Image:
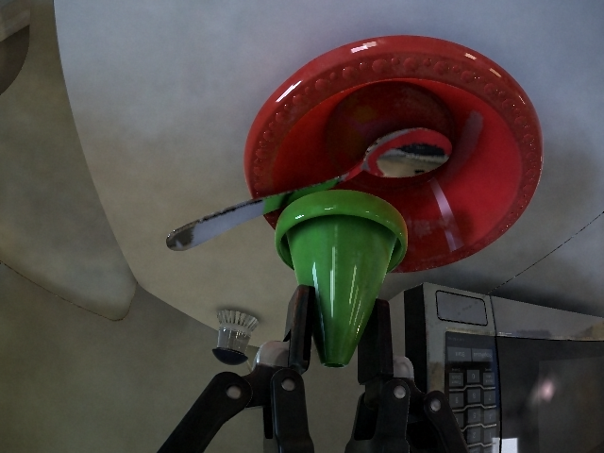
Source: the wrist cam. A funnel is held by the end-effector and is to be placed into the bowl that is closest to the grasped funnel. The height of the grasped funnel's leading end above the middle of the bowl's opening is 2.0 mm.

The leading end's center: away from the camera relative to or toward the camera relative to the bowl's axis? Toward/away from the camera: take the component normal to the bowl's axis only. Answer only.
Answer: Away
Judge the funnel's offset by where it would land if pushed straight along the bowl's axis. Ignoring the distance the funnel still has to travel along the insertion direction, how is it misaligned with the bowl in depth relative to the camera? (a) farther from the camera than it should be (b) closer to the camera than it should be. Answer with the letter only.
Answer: a
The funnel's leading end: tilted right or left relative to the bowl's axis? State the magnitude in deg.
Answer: Left, 1°
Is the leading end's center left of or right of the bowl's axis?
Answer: Left
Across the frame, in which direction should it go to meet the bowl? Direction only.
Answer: right
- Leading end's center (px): x=341, y=234
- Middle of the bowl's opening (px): x=399, y=201
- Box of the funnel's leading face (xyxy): [277, 187, 406, 266]
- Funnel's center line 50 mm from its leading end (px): x=337, y=323
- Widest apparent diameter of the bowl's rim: 271 px
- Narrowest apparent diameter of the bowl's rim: 202 px
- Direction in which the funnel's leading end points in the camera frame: [0.11, -0.79, 0.61]
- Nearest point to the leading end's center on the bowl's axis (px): x=399, y=205
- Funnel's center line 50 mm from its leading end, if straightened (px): x=335, y=323
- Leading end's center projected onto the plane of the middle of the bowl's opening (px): x=341, y=231
